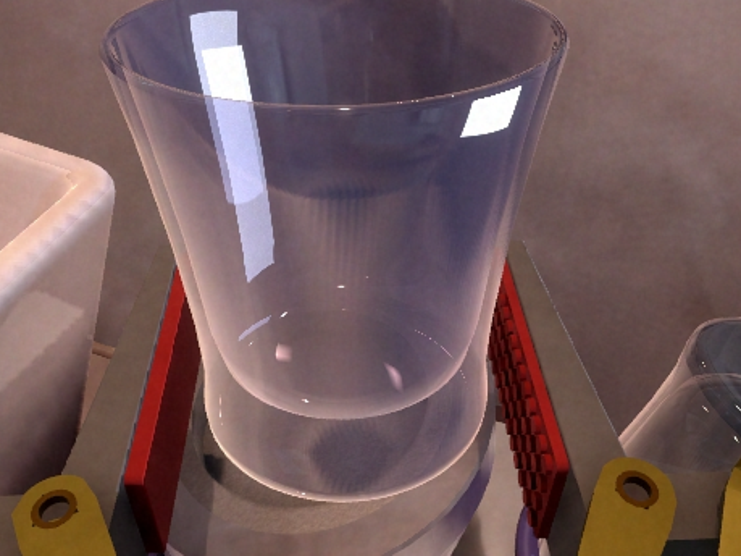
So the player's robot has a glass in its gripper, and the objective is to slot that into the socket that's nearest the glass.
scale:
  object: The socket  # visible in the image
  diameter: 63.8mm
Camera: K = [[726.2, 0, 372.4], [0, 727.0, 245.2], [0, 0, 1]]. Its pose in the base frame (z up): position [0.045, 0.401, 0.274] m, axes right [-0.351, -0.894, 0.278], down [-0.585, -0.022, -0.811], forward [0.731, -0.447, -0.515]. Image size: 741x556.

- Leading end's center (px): (346, 392)
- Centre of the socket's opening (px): (309, 397)
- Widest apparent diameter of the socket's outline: 242 px
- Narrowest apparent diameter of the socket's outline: 190 px
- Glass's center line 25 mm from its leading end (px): (344, 304)
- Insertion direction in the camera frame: [0.12, 0.74, 0.66]
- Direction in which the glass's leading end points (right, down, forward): [0.00, 0.84, 0.54]
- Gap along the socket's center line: 23.3 mm
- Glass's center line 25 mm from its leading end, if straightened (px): (328, 317)
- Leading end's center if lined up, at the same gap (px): (291, 339)
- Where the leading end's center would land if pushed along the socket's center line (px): (360, 449)
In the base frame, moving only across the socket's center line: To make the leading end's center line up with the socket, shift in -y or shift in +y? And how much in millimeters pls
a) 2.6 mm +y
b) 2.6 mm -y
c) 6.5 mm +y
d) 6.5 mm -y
c
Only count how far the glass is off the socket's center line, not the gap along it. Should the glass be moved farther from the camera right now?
Yes
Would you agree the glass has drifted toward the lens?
Yes
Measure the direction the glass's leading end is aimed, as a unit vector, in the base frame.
[-0.09, -0.26, -0.96]
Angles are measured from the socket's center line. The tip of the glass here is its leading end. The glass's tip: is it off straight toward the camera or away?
Toward, by 6.4°.
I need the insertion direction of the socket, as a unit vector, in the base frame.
[0.00, -0.42, -0.91]
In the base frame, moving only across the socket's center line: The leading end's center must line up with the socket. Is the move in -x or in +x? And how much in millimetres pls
21.1 mm +x
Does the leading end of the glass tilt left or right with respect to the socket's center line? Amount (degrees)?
9.2 degrees left
